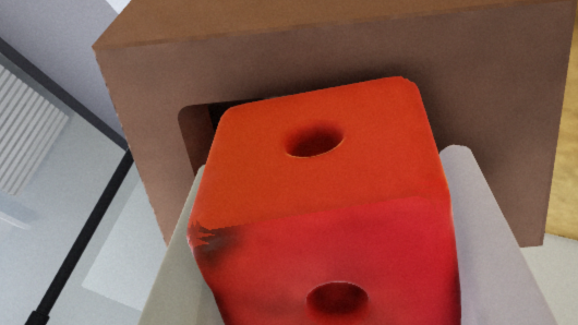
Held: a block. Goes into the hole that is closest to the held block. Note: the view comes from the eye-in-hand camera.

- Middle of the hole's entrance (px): (283, 174)
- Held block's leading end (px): (333, 165)
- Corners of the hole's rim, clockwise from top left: (173, 106), (364, 87), (376, 231), (216, 246)
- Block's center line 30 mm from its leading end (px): (337, 286)
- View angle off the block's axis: 34.5°
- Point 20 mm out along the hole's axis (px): (276, 245)
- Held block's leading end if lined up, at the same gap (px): (281, 188)
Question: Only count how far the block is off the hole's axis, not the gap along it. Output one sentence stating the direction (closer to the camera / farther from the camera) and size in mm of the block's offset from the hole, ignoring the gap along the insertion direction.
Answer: The block is 6 mm closer to the camera.
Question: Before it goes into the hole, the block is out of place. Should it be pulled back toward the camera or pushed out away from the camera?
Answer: Pushed out
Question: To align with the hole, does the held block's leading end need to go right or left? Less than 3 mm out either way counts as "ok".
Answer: Left
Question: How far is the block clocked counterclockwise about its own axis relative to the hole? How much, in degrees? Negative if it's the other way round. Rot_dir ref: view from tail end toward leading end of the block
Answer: 5.1
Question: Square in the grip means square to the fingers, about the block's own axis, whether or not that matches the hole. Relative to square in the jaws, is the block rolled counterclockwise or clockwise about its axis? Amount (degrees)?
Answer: Counterclockwise, 6.5°
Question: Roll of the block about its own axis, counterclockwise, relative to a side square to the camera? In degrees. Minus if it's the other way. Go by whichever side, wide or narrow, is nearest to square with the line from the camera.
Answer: 10.0
